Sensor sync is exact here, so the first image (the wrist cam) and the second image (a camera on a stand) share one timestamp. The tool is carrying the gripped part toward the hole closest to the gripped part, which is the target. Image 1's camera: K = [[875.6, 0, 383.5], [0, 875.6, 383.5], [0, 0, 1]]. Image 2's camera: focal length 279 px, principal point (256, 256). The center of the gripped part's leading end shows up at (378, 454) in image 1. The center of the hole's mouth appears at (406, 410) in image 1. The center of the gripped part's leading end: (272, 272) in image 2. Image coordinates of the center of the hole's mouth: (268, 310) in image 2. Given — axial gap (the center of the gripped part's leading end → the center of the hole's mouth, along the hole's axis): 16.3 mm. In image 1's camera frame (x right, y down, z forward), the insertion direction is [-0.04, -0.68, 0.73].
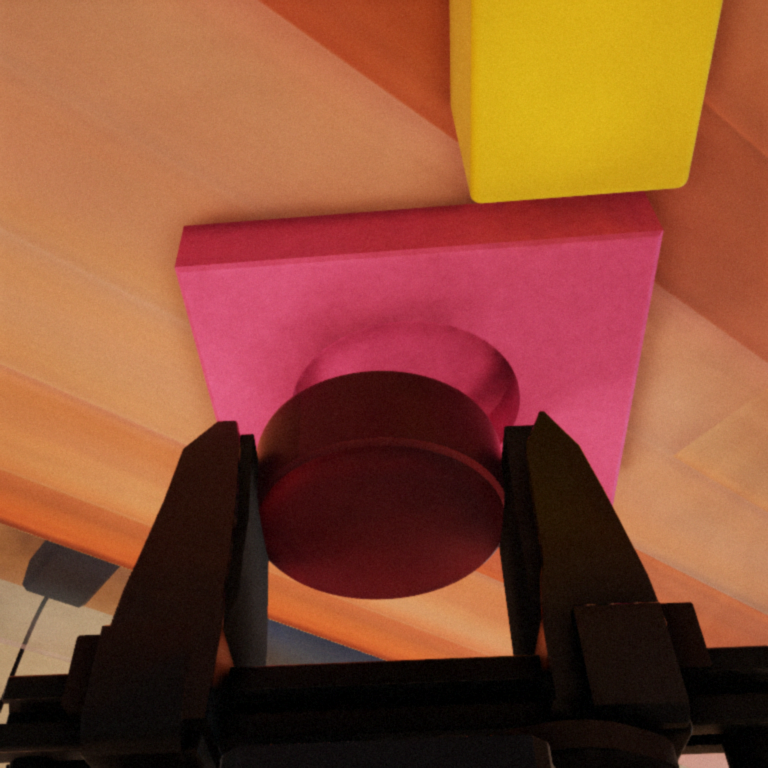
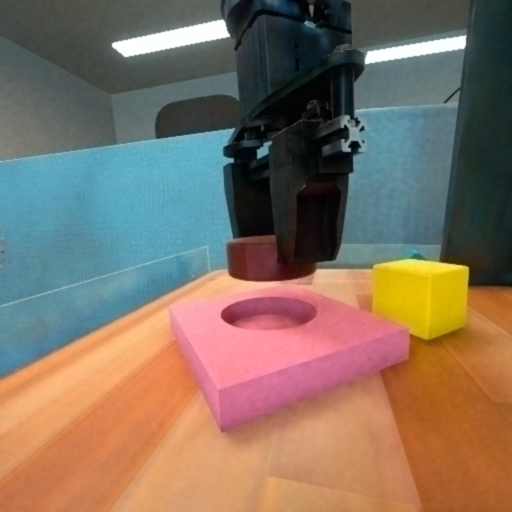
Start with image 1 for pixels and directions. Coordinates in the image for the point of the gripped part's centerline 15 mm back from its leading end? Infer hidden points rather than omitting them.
(381, 523)
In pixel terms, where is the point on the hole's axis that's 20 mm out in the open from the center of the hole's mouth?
(412, 489)
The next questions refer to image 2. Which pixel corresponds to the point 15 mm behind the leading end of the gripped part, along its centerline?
(270, 241)
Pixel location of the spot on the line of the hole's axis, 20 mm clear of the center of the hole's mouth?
(266, 268)
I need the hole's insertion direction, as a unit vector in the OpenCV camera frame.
[0.05, 0.99, 0.15]
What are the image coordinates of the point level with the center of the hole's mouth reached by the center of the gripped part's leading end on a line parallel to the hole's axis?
(273, 305)
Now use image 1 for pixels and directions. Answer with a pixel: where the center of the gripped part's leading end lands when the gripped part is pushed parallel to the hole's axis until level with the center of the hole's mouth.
(375, 390)
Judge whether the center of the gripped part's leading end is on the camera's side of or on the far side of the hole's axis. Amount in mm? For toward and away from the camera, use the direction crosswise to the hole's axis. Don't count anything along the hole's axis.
Camera's side, 5.7 mm
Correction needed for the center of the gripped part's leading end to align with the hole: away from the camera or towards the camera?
Away
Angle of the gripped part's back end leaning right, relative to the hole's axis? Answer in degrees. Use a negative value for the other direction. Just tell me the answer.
-1
